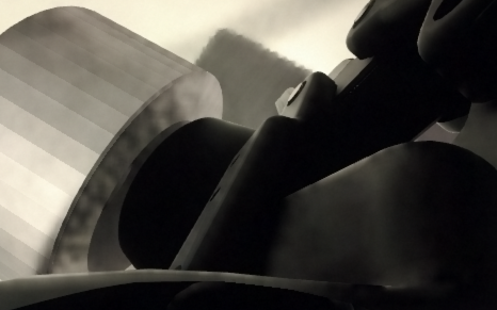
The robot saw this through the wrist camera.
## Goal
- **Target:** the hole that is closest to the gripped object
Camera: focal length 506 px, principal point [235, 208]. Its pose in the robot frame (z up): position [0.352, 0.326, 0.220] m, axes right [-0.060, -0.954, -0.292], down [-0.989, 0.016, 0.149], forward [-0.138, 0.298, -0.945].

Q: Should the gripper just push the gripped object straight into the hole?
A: Not yet. Swing the gripped object's back end 3° up in the image and 11° away from the camera, pivoting on its leading end. Move the gripped object 7.6 mm down in the image and 12.6 mm away from the camera. Then push it straight in.
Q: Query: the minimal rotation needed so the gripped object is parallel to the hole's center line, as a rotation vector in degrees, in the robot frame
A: [9, -6, -1]
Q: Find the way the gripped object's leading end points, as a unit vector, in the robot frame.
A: [0.50, 0.84, -0.19]
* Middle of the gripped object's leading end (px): [177, 190]
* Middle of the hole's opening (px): [148, 202]
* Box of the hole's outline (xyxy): [87, 121, 199, 281]
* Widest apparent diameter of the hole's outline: 185 px
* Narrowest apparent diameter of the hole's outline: 63 px
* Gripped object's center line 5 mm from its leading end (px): [190, 198]
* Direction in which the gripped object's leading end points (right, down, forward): [-0.78, -0.51, 0.36]
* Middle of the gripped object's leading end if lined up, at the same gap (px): [174, 218]
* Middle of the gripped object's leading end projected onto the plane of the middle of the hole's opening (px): [149, 173]
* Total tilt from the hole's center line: 11°
